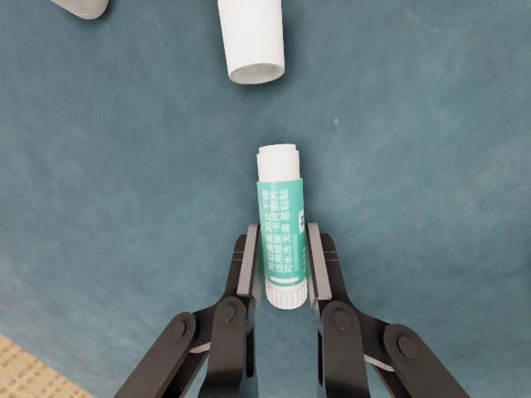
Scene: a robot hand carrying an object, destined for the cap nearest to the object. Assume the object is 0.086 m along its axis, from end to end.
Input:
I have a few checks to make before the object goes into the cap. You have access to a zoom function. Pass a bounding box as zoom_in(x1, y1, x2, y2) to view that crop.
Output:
zoom_in(130, 0, 440, 310)
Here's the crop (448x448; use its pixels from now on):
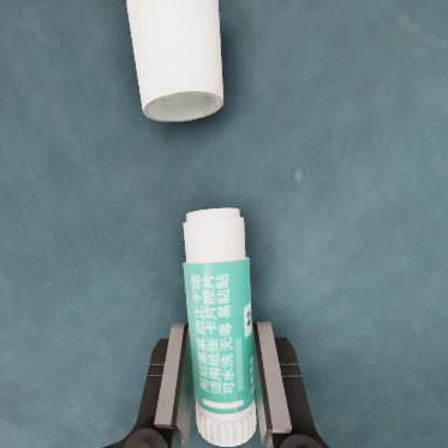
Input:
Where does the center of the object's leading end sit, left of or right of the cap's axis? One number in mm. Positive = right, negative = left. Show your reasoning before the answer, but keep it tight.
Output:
Leading end at [212, 212], cap at [183, 109]
Gap along the axis ≈ 31.6 mm
Pushed straight in, it lands at [204, 106]
Its miss has a component of 21.4 px right
Scale that way ≈ 3.23 px/mm
Offset = 21.4 / 3.23 = 6.6 mm
So: 6.6
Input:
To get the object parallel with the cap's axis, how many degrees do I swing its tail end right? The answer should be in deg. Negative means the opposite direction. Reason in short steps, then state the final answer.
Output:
Leading end at [212, 212]
50 mm back along its center line: [221, 344]
If it were straight, that would be at [222, 334]
The difference has a component of 2.3 px left
At about 2.46 px/mm, that's 2.3 / 2.46 = 0.9 mm
Its tail end leans asin(0.9 / 50) = 1° that way, so its leading end points right
So: 1
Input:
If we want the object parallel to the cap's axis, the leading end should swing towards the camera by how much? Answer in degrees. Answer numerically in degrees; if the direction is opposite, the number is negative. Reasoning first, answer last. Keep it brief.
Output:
Leading end at [212, 212]
50 mm back along its center line: [221, 344]
If it were straight, that would be at [222, 334]
The difference has a component of 10.8 px closer to the camera
At about 1.34 px/mm, that's 10.8 / 1.34 = 8.1 mm
Its tail end leans asin(8.1 / 50) = 9° that way, so its leading end points farther from the camera
So: 9
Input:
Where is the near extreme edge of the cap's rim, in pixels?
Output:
[180, 94]
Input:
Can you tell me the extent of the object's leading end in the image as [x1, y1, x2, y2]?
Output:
[186, 207, 239, 215]
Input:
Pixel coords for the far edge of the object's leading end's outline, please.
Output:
[211, 214]
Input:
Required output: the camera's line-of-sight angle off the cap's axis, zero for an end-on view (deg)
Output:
73
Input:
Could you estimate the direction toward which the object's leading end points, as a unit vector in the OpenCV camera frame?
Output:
[-0.08, -0.98, -0.18]
